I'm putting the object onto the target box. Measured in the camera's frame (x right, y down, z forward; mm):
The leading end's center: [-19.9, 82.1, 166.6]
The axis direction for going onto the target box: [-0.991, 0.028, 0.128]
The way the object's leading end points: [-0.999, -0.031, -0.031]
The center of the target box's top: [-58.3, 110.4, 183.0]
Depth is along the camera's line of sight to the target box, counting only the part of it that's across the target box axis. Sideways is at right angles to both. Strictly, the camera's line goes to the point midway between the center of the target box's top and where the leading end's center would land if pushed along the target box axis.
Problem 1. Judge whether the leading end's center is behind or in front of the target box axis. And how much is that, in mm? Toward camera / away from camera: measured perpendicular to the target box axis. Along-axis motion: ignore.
23 mm in front
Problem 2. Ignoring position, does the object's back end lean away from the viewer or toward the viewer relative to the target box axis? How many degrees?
10 degrees away
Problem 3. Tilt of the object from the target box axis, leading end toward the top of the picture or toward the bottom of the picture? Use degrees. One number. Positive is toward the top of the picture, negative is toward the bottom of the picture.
-2
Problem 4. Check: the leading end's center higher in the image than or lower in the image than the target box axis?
higher
